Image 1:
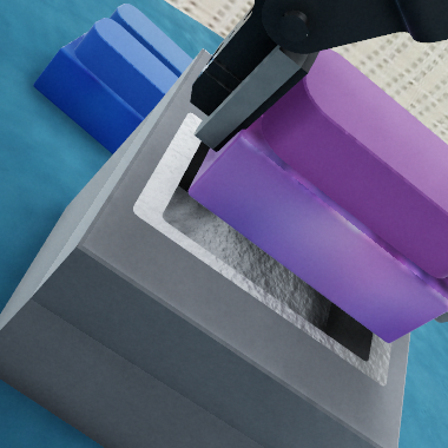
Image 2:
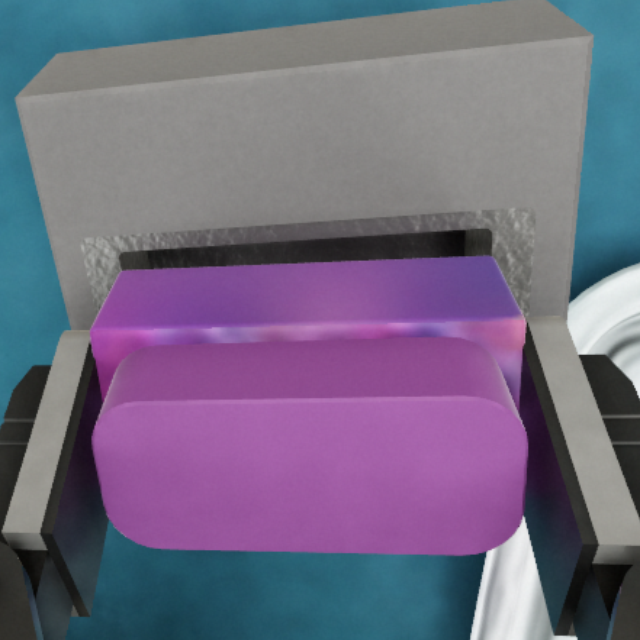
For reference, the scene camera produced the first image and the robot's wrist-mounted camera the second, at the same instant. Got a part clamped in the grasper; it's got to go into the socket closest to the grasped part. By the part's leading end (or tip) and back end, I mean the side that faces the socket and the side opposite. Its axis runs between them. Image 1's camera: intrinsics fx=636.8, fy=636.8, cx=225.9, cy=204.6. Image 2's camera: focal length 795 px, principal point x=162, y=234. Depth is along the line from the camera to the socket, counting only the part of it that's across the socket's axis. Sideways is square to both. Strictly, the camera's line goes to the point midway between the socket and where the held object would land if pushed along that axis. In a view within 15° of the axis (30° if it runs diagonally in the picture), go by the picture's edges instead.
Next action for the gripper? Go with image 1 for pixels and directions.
Swing the part's back end 4° to the near side, pivoting on its leading end. Then guide it straight in.
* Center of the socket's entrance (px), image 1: x=284, y=246
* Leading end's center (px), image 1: x=302, y=231
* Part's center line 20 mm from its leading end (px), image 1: x=359, y=187
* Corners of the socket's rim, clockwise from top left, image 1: x=205, y=133, x=383, y=268, x=368, y=364, x=160, y=217
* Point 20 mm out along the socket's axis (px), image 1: x=336, y=208
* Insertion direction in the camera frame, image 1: [-0.55, 0.48, 0.69]
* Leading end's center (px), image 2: x=302, y=340
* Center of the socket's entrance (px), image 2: x=303, y=319
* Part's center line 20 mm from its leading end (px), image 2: x=304, y=409
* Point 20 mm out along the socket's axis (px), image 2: x=305, y=389
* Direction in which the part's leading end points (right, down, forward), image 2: [0.15, -0.39, 0.91]
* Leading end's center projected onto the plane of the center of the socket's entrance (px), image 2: x=302, y=317
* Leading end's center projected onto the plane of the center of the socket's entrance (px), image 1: x=284, y=244
